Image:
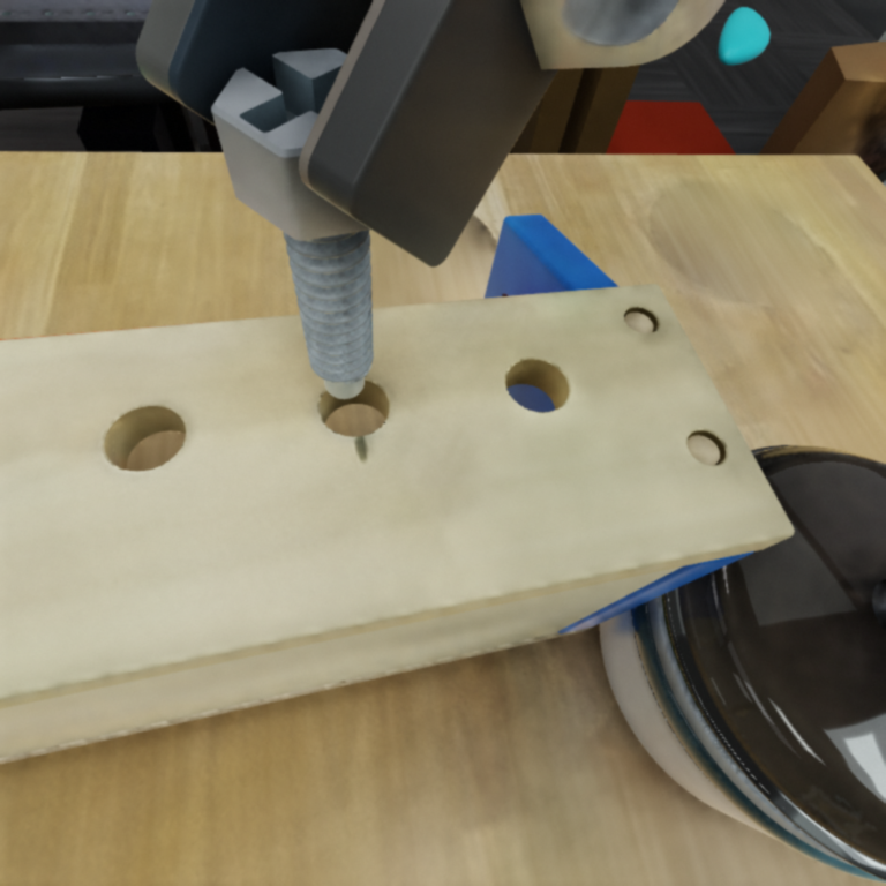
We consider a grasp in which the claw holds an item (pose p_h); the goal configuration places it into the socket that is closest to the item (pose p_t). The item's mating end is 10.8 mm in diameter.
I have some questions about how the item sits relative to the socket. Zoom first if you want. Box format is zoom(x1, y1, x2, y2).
zoom(200, 200, 490, 490)
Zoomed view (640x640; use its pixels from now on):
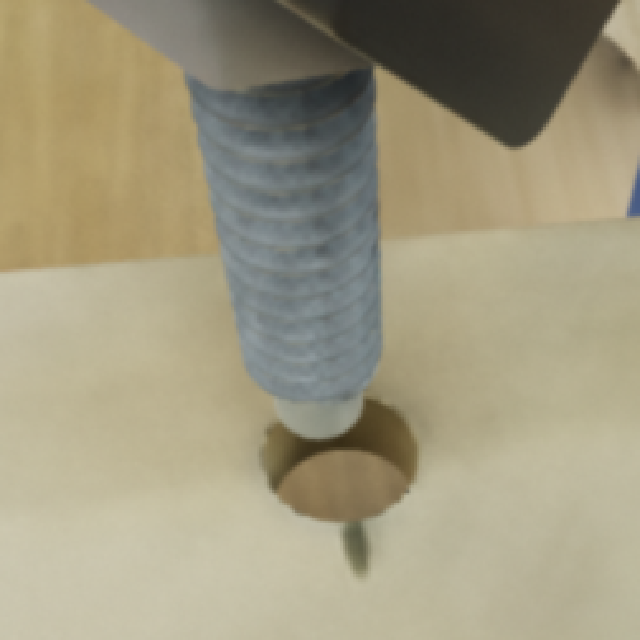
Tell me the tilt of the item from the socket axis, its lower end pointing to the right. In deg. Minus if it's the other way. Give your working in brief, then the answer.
Lower end at [319, 406]
30 mm back along its center line: [288, 132]
If it were straight, that would be at [292, 128]
The difference has a component of 4.5 px to the left
At about 16.33 px/mm, that's 4.5 / 16.33 = 0.3 mm
Its top leans asin(0.3 / 30) = 1° that way, so its lower end points to the right
Answer: 1
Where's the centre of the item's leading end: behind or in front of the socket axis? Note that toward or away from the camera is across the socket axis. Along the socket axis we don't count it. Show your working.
Lower end at [319, 406], socket at [341, 454]
Gap along the axis ≈ 10.2 mm
Pushed straight in, it lands at [325, 470]
Its miss has a component of 14.5 px toward the viewer
Scale that way ≈ 9.01 px/mm
Offset = 14.5 / 9.01 = 1.6 mm
Answer: In front
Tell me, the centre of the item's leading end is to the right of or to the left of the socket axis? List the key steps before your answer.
Lower end at [319, 406], socket at [341, 454]
Gap along the axis ≈ 10.2 mm
Pushed straight in, it lands at [325, 470]
Its miss has a component of 16.6 px to the left
Scale that way ≈ 10.81 px/mm
Offset = 16.6 / 10.81 = 1.5 mm
Answer: Left
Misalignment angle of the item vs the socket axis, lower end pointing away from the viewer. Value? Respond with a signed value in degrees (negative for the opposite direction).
1
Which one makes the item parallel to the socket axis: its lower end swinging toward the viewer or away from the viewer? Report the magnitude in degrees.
Toward, 1 degree
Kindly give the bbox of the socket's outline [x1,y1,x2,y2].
[263, 392, 417, 520]
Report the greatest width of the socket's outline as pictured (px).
154 px
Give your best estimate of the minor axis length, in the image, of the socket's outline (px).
127 px
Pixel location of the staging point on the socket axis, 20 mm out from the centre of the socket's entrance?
[331, 316]
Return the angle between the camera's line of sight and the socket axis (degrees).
33 degrees
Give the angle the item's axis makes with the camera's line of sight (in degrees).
35 degrees
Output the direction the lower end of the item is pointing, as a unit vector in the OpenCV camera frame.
[-0.10, 0.47, 0.88]
